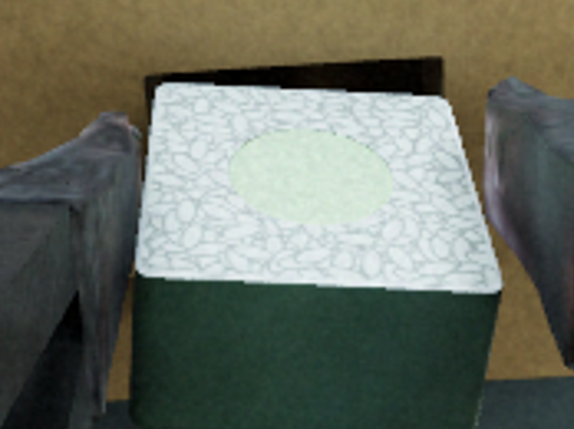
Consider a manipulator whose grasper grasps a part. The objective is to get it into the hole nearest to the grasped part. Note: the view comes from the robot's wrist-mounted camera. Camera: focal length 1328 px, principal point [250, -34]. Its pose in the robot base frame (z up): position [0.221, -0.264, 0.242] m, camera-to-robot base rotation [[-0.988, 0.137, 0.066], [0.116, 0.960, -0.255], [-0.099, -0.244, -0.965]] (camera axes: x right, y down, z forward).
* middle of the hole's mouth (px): [297, 136]
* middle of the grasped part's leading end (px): [296, 158]
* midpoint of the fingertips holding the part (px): [310, 127]
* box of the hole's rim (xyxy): [142, 55, 444, 211]
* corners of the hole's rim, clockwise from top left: [142, 73], [444, 55], [443, 195], [159, 211]
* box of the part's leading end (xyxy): [150, 79, 448, 232]
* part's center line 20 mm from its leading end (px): [303, 257]
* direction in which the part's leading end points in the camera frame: [-0.01, -0.44, 0.90]
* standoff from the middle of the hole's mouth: 2.5 mm
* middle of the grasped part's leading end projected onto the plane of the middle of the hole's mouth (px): [295, 146]
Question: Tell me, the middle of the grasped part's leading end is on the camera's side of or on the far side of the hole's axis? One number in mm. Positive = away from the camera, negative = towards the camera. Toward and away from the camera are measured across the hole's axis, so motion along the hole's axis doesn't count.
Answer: +1.6
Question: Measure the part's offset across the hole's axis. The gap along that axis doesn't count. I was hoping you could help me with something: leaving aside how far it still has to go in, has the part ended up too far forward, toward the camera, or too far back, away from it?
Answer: back
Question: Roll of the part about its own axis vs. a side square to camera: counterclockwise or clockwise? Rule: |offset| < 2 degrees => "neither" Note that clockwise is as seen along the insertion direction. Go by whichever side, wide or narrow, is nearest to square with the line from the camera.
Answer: clockwise
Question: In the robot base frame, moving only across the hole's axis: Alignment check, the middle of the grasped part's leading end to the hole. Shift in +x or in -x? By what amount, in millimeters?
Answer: 0.4 mm -x
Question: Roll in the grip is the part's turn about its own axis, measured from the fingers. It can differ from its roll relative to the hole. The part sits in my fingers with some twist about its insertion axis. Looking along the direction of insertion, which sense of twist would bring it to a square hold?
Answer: Counterclockwise
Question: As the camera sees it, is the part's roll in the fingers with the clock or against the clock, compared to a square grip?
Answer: with the clock
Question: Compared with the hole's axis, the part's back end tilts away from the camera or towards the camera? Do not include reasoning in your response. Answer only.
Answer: towards
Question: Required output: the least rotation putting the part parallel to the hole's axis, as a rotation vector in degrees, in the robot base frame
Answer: [-3, 0, 0]
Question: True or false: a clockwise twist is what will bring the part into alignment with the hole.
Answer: False
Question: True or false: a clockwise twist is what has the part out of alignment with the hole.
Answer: True
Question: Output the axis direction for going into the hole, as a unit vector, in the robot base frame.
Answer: [0.00, -0.69, -0.73]
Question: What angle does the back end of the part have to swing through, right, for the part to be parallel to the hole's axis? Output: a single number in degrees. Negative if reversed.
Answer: 0
